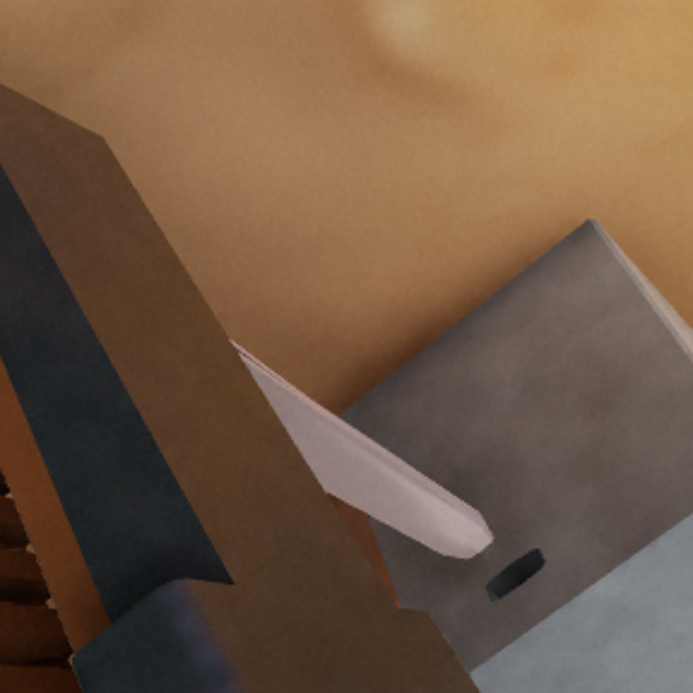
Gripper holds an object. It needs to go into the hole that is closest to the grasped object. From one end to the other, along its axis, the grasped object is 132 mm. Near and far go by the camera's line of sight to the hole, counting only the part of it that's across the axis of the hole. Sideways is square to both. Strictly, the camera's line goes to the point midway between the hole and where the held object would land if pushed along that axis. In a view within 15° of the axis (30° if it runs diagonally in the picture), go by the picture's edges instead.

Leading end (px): (477, 543)
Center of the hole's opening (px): (515, 574)
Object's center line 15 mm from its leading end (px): (390, 490)
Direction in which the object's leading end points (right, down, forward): [0.61, 0.46, 0.65]
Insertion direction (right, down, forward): [0.61, 0.54, 0.58]
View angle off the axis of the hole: 41 degrees
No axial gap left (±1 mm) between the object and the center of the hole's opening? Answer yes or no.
No
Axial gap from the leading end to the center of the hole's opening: 0.37 cm
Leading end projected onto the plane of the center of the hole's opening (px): (497, 558)
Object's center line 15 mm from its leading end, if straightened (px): (389, 475)
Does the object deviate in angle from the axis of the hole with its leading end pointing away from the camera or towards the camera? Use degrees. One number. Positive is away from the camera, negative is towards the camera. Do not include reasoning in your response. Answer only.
4
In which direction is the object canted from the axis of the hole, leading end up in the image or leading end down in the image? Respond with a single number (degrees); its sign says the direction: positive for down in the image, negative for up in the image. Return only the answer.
-4
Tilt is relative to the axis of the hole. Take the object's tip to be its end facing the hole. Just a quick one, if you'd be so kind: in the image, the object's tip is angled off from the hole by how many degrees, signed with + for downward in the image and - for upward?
-4°
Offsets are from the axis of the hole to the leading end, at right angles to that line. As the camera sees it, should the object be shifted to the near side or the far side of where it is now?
the near side
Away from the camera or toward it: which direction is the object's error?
Away from the camera.
